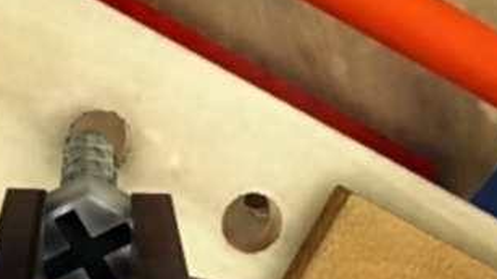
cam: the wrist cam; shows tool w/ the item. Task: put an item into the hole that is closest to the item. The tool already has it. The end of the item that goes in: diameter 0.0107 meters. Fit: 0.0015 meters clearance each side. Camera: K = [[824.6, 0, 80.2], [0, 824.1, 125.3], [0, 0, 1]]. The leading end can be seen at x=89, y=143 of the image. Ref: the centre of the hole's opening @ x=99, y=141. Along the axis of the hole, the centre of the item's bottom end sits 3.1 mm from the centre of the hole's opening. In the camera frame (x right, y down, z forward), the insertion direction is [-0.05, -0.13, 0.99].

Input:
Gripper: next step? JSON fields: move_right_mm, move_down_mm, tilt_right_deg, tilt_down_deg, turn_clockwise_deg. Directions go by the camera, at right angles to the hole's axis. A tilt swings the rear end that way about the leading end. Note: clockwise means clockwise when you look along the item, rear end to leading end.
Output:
{"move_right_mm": 2.4, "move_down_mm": 0.0, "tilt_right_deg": 4, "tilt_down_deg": -11, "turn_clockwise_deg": 0}

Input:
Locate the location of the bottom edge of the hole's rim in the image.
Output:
x=99, y=172

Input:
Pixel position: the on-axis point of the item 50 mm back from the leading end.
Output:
x=87, y=249

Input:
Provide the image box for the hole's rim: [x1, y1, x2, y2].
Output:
[68, 110, 130, 172]

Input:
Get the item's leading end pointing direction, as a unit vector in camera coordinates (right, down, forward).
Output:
[0.02, -0.32, 0.95]

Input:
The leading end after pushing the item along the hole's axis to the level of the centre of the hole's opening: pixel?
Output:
x=88, y=141

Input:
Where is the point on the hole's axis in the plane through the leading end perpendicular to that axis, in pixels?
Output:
x=100, y=143

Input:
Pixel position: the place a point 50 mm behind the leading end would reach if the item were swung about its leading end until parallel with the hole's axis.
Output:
x=109, y=191

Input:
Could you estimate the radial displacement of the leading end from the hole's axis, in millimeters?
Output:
2 mm

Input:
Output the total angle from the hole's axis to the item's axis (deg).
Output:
12°
